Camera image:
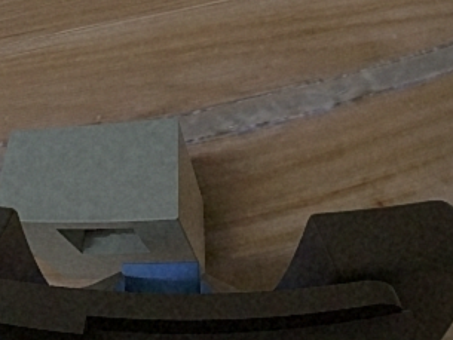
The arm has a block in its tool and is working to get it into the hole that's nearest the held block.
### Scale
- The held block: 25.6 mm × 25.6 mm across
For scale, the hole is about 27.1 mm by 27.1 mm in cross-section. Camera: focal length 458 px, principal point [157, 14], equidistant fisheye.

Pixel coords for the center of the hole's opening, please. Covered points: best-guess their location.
[105, 242]
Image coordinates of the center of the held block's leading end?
[166, 271]
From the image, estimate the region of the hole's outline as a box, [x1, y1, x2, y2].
[55, 227, 150, 253]
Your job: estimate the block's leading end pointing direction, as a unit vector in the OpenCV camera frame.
[0.03, -0.70, 0.72]
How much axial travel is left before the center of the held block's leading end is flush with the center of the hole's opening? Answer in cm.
0.93 cm
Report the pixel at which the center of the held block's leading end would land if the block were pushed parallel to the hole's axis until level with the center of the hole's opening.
[166, 247]
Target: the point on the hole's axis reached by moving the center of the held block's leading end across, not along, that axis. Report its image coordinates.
[103, 266]
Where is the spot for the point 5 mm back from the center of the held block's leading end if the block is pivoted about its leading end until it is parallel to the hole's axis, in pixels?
[166, 284]
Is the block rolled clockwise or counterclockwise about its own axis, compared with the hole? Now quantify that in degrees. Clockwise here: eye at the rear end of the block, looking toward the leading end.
clockwise, 1 degree
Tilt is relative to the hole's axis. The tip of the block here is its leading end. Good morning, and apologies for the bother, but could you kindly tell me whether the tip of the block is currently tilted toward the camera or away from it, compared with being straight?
Toward
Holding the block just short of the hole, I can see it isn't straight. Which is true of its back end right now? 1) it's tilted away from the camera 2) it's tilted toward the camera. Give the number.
1
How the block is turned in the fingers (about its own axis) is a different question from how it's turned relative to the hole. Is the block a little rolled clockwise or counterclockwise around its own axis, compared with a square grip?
counterclockwise
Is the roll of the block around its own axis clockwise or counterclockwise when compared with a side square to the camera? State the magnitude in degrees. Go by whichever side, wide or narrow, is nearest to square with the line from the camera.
counterclockwise, 9 degrees
